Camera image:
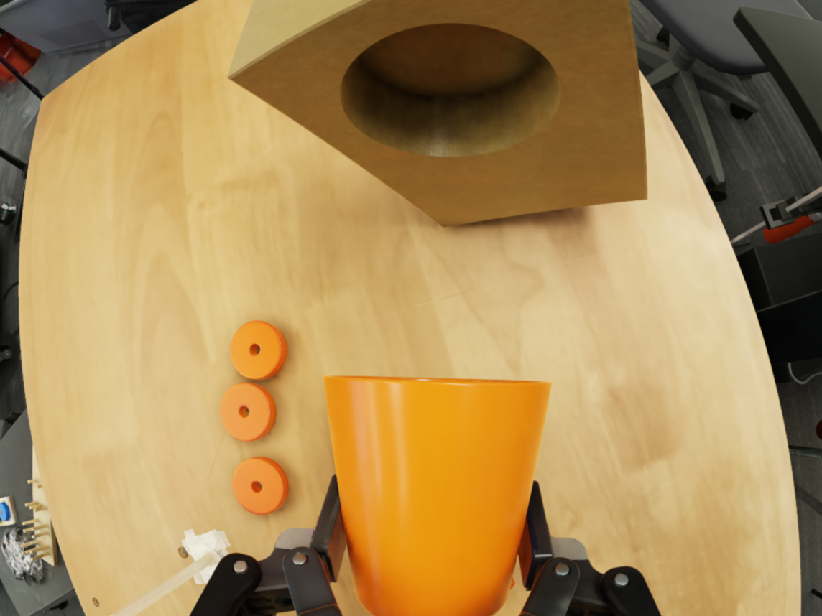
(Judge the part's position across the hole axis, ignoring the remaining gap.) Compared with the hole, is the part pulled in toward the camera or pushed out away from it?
Pushed out
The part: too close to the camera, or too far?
Too far
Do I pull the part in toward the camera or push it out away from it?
Pull it in toward the camera, 20.1 mm.
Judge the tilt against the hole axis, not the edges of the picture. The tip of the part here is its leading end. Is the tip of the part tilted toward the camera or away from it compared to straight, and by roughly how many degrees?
Toward the camera, 3°
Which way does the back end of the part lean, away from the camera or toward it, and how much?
Away from the camera, 3 degrees.
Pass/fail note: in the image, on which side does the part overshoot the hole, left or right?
Left
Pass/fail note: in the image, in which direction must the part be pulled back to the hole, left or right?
Right
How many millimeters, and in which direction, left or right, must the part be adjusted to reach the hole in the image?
5.1 mm, right
